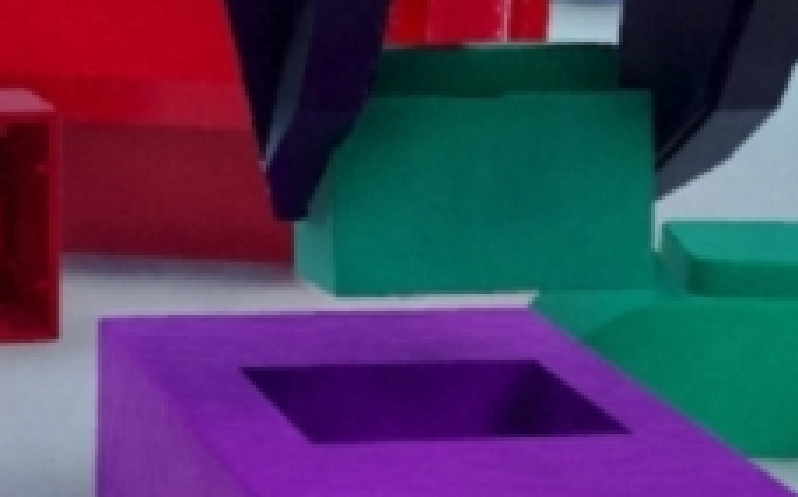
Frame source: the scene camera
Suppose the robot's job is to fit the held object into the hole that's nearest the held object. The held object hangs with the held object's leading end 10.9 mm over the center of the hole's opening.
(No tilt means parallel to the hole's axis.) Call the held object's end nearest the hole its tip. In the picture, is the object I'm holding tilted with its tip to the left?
No
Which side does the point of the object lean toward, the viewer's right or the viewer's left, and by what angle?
The viewer's right, 3°
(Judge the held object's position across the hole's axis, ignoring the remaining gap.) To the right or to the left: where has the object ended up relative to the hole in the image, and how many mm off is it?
To the right, 3 mm
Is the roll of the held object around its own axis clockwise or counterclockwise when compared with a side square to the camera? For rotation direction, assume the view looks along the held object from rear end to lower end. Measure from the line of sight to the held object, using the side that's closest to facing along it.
Counterclockwise
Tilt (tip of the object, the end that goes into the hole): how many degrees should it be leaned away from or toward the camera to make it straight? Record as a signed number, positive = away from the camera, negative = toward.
7°
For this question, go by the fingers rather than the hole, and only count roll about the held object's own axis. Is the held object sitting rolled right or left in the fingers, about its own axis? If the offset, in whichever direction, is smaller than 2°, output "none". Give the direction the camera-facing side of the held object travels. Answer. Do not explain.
Left
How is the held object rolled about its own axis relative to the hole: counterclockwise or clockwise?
Clockwise
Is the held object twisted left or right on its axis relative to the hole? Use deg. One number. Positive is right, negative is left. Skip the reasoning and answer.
-6
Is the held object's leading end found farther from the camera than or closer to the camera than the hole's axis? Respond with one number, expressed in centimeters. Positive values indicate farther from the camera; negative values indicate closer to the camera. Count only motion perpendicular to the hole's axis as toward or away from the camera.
+0.6
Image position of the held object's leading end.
(467,281)
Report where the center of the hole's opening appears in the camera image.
(429,399)
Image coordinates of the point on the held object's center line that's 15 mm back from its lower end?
(465,130)
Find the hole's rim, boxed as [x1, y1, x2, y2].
[237, 359, 635, 444]
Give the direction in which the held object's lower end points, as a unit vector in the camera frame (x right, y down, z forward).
[0.03, 0.99, 0.14]
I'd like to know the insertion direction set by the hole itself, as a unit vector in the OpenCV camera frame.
[-0.02, 0.97, 0.26]
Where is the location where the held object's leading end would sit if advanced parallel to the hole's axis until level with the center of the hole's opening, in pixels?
(462,386)
